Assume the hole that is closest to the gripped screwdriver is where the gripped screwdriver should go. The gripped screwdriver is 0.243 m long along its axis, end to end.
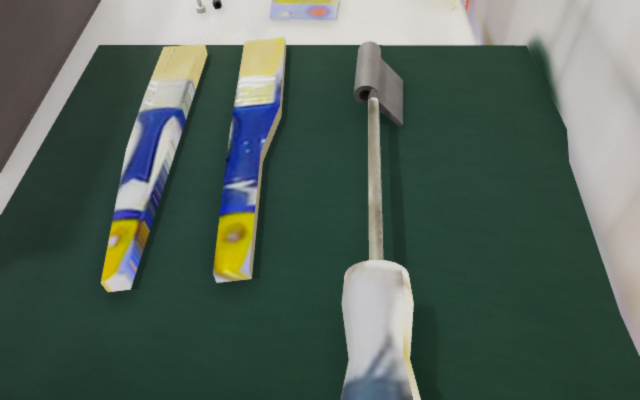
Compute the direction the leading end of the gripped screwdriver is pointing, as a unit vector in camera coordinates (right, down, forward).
[0.05, -0.78, 0.63]
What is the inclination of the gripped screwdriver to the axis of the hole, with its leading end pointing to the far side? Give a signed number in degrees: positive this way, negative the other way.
0.2
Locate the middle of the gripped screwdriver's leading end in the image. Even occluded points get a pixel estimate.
(373,90)
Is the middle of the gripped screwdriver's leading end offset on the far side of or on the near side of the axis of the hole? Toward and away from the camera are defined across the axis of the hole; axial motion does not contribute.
Near side
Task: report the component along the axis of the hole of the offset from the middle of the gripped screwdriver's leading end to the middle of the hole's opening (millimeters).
2.6
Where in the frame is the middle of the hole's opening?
(366,95)
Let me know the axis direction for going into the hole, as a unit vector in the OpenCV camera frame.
[0.11, -0.78, 0.62]
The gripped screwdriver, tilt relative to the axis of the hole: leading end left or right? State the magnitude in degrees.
3.7° left
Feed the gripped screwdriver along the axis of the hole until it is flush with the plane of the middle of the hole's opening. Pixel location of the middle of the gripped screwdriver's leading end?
(373,87)
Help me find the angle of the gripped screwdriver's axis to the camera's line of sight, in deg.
38.3
